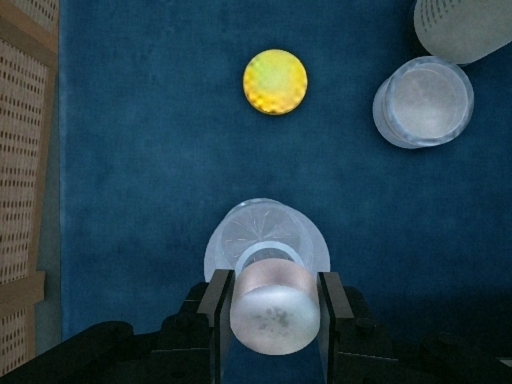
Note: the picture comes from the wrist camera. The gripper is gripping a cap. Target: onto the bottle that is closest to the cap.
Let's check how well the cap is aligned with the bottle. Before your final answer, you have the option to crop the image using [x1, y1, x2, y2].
[180, 200, 340, 360]
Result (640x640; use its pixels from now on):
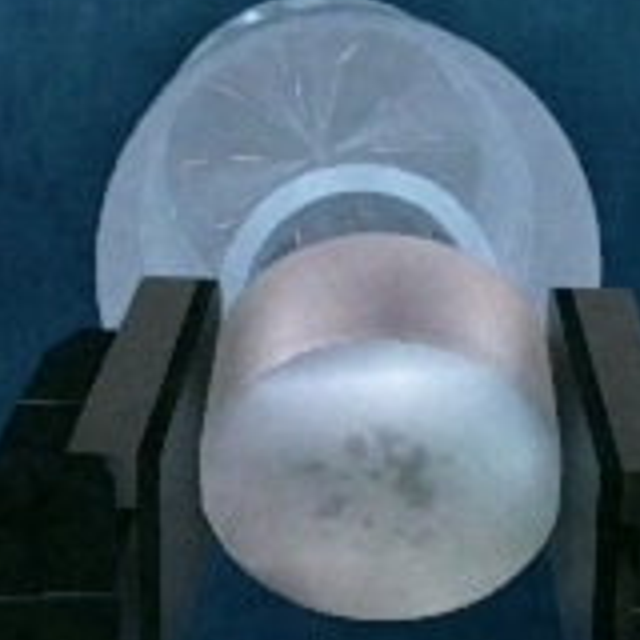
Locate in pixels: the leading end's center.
(381, 373)
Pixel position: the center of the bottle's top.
(359, 308)
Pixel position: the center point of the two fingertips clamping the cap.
(381, 417)
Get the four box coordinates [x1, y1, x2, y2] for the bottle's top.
[214, 162, 504, 453]
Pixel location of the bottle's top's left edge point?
(213, 308)
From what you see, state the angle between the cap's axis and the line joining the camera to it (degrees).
38 degrees
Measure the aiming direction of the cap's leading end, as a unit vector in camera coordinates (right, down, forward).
[0.05, -0.43, 0.90]
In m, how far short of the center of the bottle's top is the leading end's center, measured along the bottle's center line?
Unclear when looking along the axis: probably 0.0250 to 0.0460 m. A look from the side would settle it.
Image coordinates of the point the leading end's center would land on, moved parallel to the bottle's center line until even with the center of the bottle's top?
(362, 302)
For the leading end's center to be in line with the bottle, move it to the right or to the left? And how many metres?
left, 0.0003 m
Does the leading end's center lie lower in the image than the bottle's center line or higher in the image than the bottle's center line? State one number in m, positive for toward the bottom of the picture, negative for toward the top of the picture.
-0.0006
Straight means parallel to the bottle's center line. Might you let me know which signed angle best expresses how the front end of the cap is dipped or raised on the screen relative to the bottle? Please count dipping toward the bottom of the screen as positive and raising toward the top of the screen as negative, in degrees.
-25°
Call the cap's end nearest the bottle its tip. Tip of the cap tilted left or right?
Right
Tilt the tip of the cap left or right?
Left
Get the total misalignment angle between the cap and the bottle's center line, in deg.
25 degrees
